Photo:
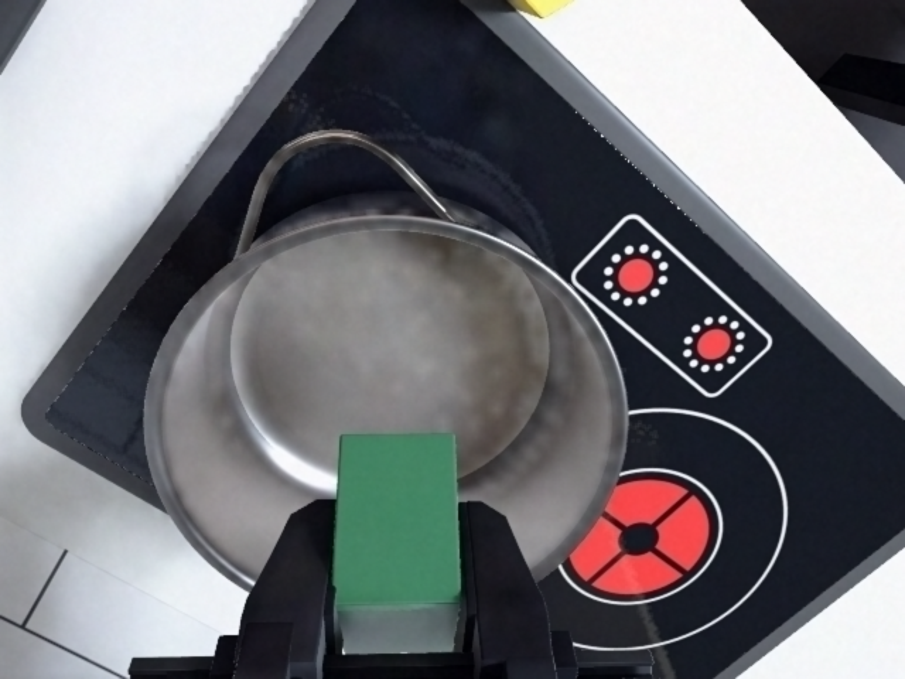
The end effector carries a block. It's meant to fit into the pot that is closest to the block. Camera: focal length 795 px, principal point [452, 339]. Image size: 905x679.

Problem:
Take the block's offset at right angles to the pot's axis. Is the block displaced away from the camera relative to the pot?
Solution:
No
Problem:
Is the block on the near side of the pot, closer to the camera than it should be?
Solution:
Yes
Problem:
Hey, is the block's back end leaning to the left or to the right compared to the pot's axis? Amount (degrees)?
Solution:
Left, 0.6°
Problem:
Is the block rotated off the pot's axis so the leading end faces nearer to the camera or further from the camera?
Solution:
Nearer
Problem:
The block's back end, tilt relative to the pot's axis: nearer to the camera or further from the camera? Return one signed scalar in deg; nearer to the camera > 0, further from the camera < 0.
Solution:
-30.0
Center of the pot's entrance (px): [391, 448]
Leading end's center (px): [398, 470]
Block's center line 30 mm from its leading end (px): [397, 595]
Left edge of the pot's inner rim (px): [156, 450]
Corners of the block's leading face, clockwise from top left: [339, 433], [455, 432], [448, 502], [350, 503]
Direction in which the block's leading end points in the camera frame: [-0.03, -0.82, 0.57]
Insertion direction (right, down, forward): [-0.06, -0.42, 0.90]
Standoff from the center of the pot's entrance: 10.9 mm
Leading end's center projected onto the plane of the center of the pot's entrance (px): [398, 446]
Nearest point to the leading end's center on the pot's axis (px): [391, 473]
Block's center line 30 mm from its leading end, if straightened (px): [399, 553]
